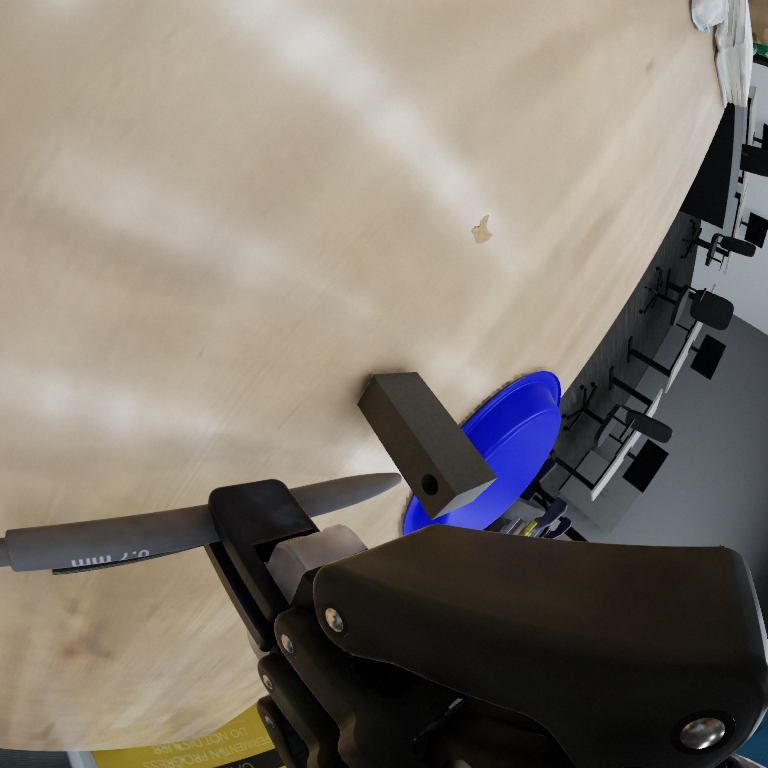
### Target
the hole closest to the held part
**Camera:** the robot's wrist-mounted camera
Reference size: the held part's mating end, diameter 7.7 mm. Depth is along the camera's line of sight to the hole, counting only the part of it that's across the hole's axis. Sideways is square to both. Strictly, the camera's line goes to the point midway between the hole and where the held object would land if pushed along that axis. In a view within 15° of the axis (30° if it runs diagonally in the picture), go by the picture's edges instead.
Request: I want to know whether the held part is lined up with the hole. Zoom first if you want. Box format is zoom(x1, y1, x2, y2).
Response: zoom(320, 380, 520, 580)
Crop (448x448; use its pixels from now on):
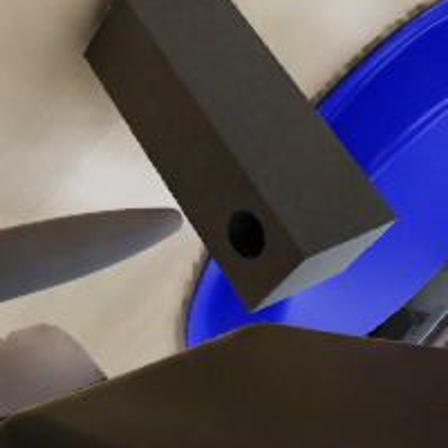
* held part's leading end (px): [175, 219]
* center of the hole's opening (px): [246, 234]
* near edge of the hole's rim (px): [263, 229]
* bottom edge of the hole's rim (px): [253, 258]
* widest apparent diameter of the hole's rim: 50 px
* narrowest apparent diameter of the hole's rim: 35 px
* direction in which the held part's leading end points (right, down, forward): [0.66, 0.00, 0.76]
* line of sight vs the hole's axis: 46.3°
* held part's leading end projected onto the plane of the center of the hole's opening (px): [262, 192]
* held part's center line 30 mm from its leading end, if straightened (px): [28, 260]
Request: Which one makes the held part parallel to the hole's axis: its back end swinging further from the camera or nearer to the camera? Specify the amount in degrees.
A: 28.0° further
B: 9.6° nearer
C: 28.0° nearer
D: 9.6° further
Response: D
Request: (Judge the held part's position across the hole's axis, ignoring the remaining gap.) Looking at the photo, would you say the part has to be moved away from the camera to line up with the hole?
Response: Yes
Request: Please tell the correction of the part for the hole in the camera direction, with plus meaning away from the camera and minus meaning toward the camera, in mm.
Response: +7.9 mm
